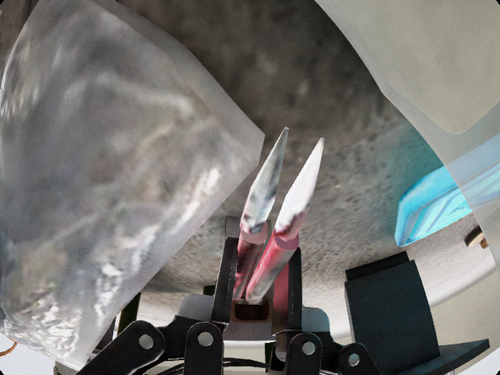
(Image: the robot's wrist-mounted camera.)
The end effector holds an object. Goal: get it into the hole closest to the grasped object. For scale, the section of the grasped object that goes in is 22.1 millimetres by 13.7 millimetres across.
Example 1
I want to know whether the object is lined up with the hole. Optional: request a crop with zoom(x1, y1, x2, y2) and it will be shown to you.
zoom(180, 190, 330, 340)
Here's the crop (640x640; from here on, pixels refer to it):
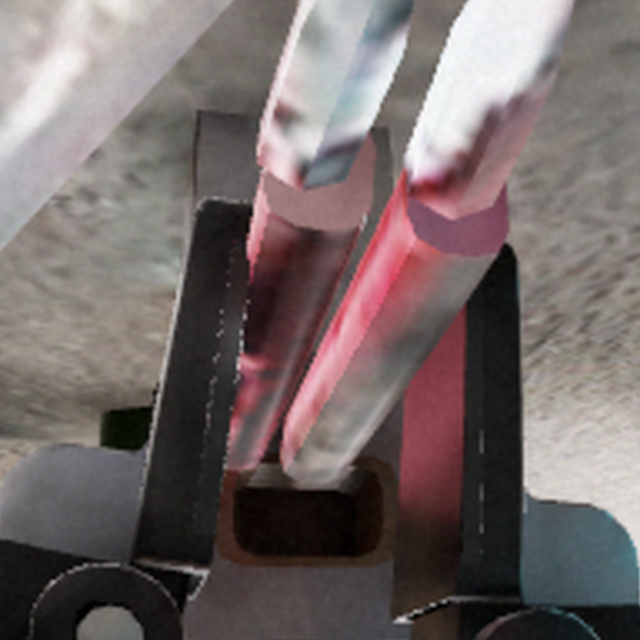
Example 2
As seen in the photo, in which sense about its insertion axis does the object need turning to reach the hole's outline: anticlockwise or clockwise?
anticlockwise
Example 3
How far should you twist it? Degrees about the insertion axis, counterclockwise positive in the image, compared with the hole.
+7
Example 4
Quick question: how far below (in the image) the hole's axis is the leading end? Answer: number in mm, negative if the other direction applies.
-8.7
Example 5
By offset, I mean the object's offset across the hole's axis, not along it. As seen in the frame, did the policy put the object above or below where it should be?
Above
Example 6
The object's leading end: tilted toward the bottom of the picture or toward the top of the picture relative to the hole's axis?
Down
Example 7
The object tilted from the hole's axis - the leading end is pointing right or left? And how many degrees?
1 degree left
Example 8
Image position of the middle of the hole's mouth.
[309, 510]
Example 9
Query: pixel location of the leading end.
[275, 435]
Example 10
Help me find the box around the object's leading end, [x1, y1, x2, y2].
[200, 386, 349, 484]
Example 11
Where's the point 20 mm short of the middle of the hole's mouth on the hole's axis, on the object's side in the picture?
[336, 482]
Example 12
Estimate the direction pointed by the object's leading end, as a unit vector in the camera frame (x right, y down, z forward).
[-0.19, 0.75, 0.64]
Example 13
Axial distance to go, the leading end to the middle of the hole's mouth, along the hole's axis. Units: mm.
12.4 mm
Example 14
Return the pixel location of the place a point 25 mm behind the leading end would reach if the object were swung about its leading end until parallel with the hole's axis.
[307, 379]
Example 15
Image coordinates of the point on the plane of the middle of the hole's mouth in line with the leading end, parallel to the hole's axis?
[263, 456]
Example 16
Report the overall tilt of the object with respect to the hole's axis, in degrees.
5
